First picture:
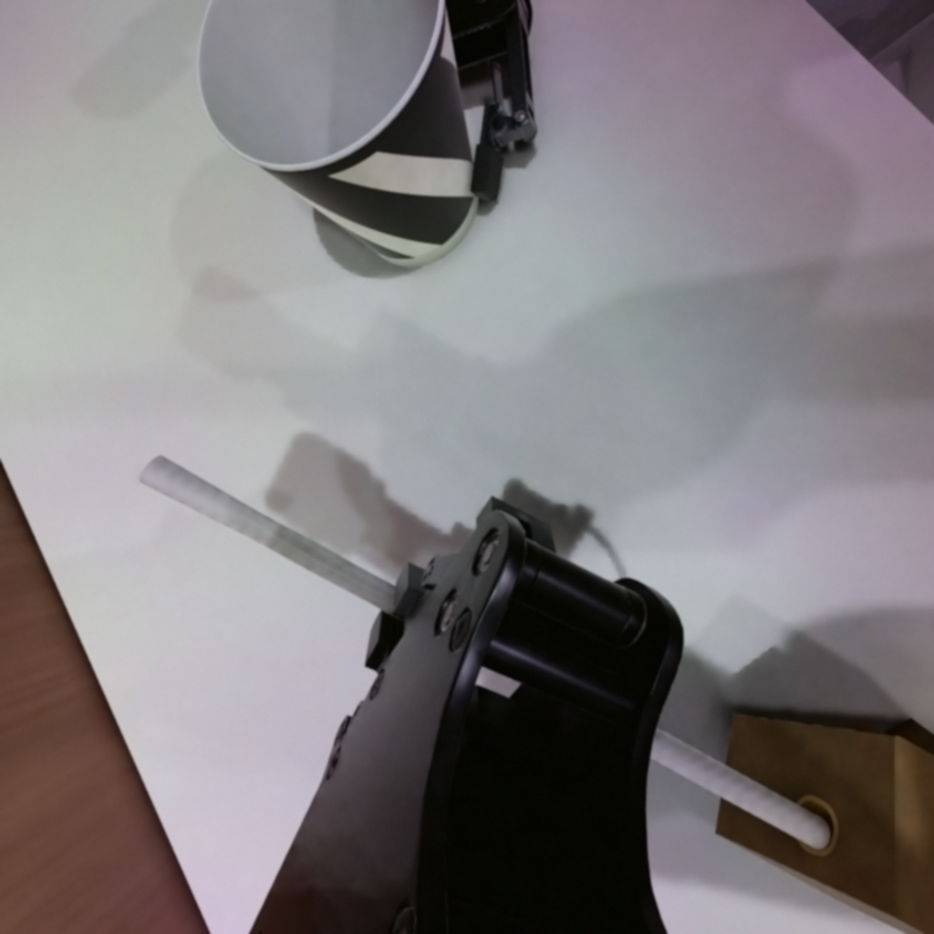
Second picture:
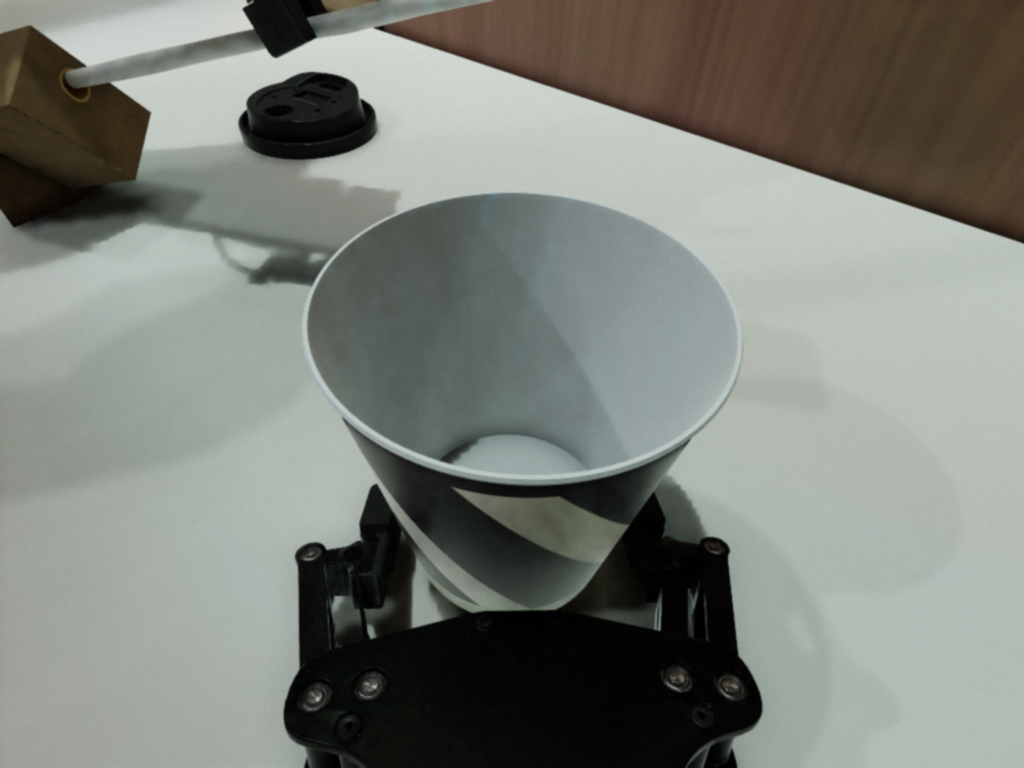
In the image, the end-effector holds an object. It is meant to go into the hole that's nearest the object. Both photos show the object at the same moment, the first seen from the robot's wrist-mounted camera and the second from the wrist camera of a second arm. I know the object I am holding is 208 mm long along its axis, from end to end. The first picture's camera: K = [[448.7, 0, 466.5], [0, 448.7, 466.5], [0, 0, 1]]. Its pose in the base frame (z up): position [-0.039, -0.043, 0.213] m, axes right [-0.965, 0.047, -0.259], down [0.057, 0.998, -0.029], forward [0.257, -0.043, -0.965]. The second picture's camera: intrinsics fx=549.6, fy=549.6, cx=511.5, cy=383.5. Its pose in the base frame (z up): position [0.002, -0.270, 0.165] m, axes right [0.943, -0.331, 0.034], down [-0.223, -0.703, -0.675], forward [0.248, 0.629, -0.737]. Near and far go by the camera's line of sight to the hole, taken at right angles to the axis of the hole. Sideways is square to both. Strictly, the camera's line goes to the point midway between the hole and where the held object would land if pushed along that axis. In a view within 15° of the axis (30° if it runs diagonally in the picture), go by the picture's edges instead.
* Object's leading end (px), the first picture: [817, 832]
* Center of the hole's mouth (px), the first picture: [814, 824]
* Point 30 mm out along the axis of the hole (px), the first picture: [721, 773]
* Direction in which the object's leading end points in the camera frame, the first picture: [0.88, 0.48, 0.01]
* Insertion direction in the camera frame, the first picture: [0.87, 0.48, 0.02]
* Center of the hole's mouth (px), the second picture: [75, 85]
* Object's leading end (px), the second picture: [73, 79]
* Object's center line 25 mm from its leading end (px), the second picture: [112, 70]
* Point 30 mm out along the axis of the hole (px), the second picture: [122, 74]
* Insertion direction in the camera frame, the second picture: [-0.95, -0.02, 0.32]
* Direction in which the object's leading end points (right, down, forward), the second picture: [-0.95, -0.02, 0.31]
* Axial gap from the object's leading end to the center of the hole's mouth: 0.5 mm
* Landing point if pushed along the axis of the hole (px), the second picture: [73, 79]
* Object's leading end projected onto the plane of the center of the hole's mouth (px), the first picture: [818, 833]
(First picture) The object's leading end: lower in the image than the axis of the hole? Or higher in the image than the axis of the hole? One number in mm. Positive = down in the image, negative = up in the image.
+1.5
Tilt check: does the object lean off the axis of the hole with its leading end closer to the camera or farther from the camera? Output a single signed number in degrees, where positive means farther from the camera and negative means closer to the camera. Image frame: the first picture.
0
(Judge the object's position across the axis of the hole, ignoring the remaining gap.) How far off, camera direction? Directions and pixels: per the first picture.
1.8 mm too close to the camera.
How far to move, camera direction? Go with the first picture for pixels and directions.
1.8 mm away from the camera.
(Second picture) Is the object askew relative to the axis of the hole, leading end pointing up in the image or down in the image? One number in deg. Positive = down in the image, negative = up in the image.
0
